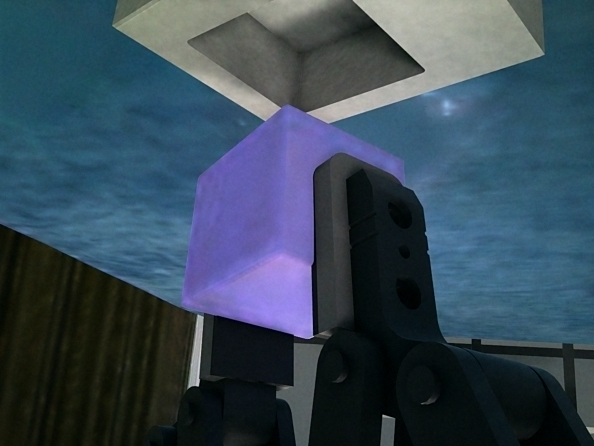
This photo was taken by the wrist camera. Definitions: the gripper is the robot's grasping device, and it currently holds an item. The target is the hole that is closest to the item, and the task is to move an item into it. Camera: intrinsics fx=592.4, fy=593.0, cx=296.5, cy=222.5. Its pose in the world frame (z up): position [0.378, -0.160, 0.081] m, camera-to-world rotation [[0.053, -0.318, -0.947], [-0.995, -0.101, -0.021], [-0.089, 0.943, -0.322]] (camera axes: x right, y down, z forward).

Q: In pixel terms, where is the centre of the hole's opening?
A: (305, 57)
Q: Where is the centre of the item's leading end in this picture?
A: (297, 168)
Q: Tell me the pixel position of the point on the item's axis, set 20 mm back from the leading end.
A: (296, 240)
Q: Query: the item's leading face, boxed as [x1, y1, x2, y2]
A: [196, 97, 405, 219]
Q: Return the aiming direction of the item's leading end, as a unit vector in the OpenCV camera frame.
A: [0.01, -0.88, 0.48]
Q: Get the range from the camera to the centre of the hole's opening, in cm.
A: 15.1 cm
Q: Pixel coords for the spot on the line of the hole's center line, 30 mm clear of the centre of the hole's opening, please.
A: (294, 168)
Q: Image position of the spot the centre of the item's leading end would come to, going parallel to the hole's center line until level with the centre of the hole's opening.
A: (306, 78)
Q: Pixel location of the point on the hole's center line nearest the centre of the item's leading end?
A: (296, 151)
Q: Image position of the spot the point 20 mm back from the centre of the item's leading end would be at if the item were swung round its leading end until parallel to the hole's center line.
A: (290, 245)
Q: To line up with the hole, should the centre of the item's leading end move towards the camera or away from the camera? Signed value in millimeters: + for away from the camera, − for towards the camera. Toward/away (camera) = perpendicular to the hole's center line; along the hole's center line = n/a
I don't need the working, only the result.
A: -9
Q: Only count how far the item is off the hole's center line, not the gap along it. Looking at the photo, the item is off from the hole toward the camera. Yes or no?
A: No
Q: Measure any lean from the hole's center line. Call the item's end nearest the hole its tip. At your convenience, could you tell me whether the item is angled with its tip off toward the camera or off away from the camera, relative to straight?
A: Away
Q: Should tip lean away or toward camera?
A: toward
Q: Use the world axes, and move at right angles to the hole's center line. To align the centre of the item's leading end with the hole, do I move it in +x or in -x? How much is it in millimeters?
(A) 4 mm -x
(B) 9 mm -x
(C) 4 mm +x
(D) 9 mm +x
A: D
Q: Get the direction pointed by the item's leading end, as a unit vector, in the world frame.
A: [-0.18, 0.07, -0.98]
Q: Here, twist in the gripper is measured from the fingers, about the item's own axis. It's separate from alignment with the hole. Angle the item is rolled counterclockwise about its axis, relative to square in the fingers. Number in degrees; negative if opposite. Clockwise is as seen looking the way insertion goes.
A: 1
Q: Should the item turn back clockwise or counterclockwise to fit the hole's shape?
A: clockwise
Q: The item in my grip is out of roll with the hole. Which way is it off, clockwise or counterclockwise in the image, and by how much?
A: Counterclockwise, by 14°.
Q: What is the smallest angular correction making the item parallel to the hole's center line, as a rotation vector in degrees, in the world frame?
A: [-4, -10, 0]
